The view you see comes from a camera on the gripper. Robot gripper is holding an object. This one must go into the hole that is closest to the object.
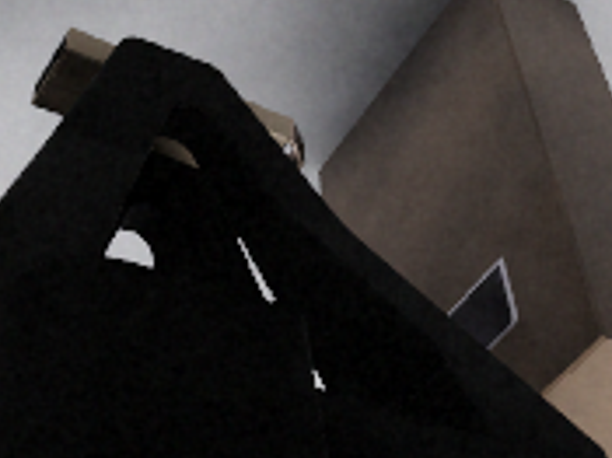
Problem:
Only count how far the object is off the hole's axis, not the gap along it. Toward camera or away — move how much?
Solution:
14.9 mm toward the camera.
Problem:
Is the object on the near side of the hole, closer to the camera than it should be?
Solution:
No
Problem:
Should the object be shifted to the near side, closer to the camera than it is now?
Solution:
Yes
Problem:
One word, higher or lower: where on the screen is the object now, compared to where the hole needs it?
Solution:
higher
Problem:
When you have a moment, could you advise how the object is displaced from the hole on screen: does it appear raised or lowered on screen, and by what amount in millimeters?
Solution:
Raised, 13.2 mm
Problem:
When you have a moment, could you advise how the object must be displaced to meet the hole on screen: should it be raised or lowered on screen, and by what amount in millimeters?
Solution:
Lowered, 13.2 mm
